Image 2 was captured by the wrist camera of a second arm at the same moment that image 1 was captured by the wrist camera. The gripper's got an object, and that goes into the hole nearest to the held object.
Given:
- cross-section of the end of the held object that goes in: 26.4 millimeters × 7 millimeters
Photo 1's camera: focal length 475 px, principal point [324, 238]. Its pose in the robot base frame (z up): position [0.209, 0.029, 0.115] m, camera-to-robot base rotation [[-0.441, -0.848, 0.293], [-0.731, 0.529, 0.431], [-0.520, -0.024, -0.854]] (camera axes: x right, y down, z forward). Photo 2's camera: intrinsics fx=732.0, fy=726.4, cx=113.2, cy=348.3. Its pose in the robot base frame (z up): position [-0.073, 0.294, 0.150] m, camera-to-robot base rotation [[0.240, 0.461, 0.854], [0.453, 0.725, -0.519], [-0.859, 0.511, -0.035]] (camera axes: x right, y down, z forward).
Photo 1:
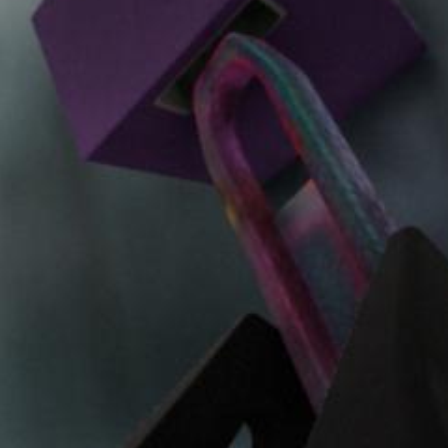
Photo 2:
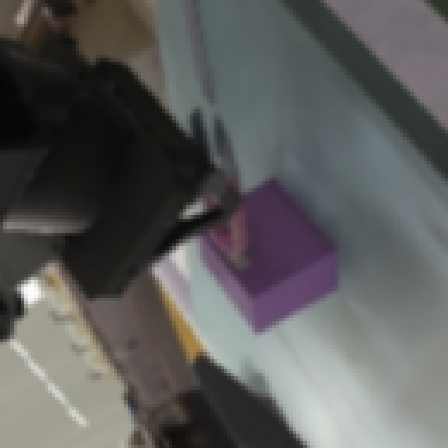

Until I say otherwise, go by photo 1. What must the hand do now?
Turn the object 14° clockwise, as seen from its rear end. Then push it straight in.
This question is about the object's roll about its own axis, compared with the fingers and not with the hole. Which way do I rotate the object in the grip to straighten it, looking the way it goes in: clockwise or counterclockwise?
clockwise
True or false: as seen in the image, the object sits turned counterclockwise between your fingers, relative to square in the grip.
True
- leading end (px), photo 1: [223, 64]
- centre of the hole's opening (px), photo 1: [218, 59]
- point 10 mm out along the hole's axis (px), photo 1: [238, 99]
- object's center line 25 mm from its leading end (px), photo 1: [276, 168]
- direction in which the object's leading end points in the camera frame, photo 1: [-0.44, -0.85, 0.30]
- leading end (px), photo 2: [229, 247]
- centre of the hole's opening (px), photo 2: [229, 249]
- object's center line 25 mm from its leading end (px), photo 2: [224, 221]
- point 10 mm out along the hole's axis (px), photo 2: [227, 239]
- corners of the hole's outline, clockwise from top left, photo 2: [211, 237], [223, 230], [248, 262], [235, 269]
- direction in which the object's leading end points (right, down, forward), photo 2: [0.25, 0.46, 0.85]
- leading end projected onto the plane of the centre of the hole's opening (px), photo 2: [230, 248]
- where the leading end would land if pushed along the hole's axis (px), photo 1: [220, 59]
